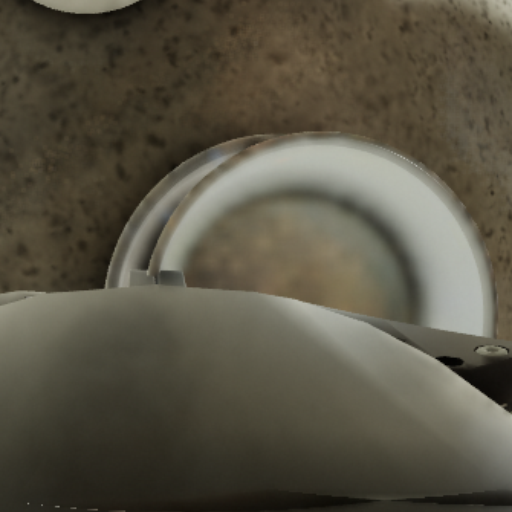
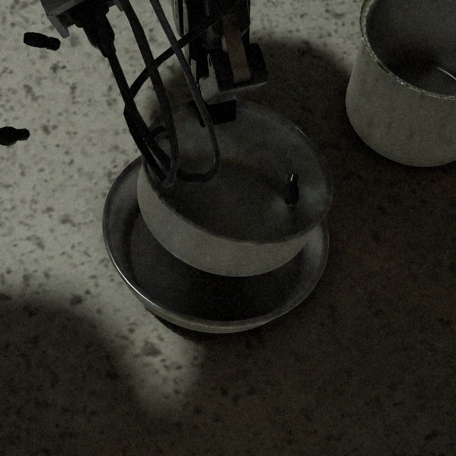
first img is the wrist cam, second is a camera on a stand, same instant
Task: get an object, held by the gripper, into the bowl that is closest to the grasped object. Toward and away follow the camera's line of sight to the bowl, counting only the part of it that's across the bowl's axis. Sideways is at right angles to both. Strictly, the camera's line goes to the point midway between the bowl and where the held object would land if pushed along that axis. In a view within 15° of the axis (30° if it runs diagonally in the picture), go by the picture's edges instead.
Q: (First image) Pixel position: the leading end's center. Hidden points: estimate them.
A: [297, 315]
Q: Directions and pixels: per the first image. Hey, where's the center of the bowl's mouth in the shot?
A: [286, 311]
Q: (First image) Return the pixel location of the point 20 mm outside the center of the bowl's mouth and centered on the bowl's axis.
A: [307, 318]
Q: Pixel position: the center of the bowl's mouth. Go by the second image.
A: [216, 228]
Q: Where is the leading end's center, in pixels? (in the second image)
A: [219, 216]
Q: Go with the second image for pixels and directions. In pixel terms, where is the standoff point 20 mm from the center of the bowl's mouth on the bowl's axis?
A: [222, 208]
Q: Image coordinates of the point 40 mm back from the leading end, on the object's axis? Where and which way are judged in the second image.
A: [237, 170]
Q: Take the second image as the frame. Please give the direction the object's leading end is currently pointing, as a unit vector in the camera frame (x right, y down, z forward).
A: [-0.25, 0.64, 0.72]
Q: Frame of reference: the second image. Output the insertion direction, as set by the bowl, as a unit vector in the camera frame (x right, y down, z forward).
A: [-0.15, 0.56, 0.81]
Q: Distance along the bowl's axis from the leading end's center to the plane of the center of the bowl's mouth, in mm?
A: 12 mm
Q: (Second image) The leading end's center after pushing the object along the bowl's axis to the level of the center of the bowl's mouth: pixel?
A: [216, 227]
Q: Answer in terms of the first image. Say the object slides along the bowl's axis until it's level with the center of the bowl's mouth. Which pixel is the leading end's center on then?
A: [285, 311]
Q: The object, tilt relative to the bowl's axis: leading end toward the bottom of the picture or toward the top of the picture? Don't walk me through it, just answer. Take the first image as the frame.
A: Down
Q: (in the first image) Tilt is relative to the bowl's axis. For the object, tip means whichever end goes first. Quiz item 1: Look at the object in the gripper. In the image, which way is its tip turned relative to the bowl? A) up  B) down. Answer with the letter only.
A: B
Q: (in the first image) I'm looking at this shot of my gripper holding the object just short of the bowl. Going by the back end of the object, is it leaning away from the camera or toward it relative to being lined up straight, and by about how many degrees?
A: Toward the camera, 8°
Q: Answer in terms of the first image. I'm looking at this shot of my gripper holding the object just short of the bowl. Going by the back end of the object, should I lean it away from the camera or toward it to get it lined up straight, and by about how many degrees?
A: Away from the camera, 8°
